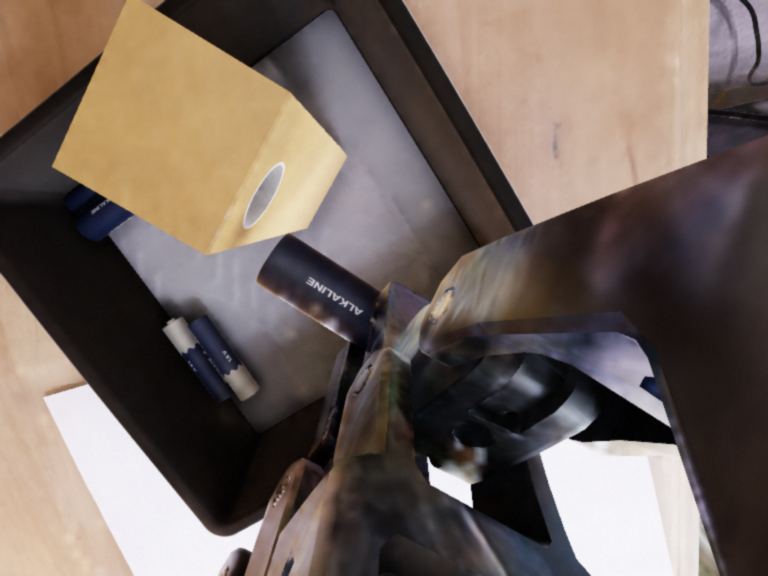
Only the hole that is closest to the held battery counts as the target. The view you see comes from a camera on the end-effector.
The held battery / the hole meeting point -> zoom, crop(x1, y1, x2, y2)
crop(150, 100, 420, 370)
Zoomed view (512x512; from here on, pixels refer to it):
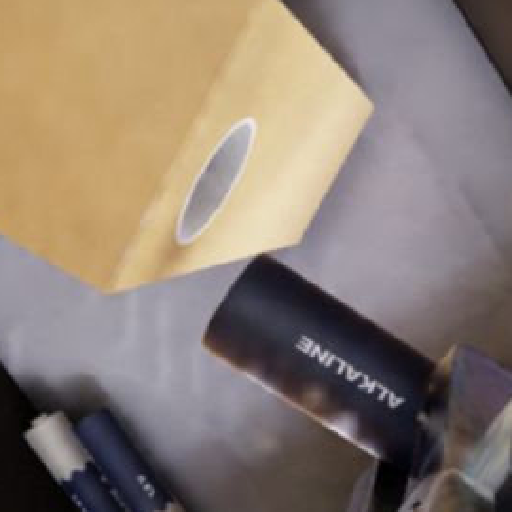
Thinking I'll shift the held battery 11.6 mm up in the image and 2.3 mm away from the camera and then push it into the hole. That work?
Not yet. Tilt the held battery's rear end 2° up in the image and 2° towards the camera, pivoting on its leading end. Then make that move, and push it straight in.
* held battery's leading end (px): (231, 298)
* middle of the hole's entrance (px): (217, 182)
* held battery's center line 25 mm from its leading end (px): (401, 406)
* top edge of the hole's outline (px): (250, 125)
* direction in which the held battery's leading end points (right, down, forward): [-0.84, -0.54, -0.11]
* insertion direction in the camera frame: [-0.86, -0.51, -0.07]
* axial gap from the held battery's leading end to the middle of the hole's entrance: 9.1 mm
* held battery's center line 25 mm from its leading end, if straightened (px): (406, 400)
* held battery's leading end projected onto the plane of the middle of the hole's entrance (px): (165, 260)
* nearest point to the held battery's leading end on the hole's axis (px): (281, 219)
